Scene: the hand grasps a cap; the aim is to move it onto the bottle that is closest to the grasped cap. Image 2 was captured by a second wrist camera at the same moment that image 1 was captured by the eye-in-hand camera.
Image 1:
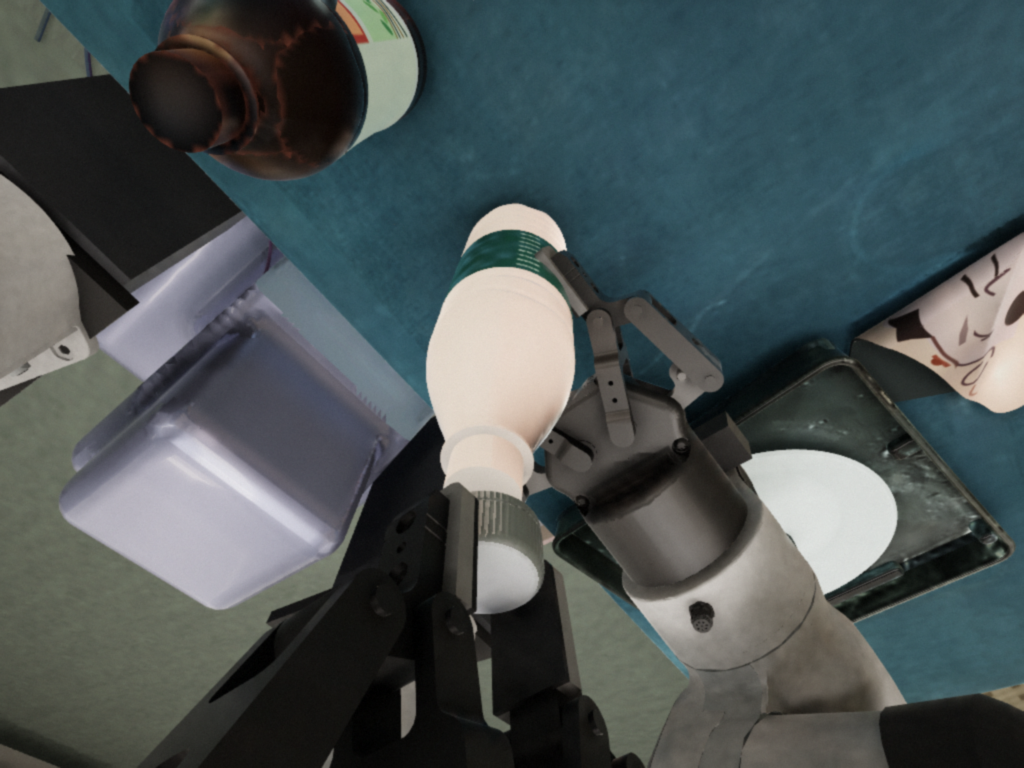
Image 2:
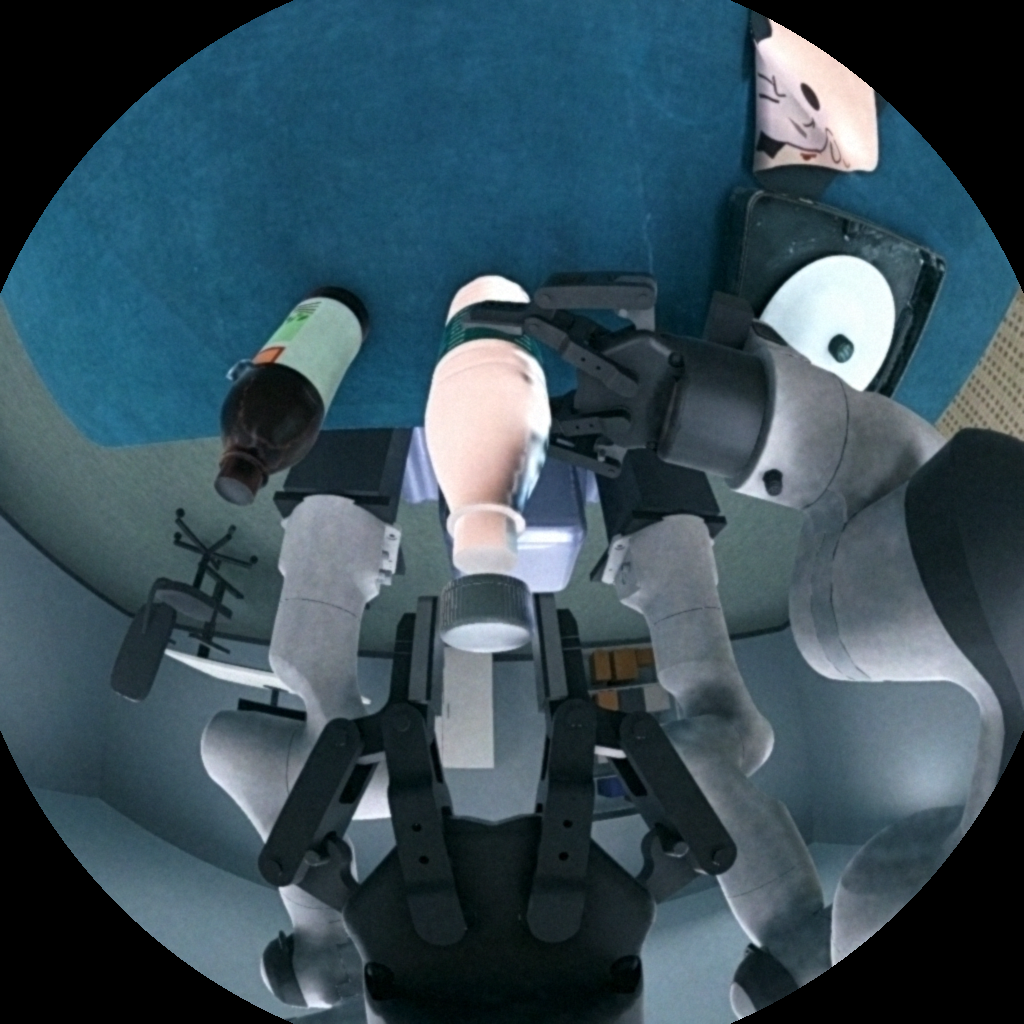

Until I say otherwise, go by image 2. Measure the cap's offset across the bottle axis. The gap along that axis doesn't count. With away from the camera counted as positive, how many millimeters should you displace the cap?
3.0 mm
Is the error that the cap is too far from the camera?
No
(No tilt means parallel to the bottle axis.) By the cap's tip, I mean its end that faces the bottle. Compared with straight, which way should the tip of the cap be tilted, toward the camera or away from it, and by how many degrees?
Toward the camera, 3.1°
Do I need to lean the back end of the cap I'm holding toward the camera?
No.
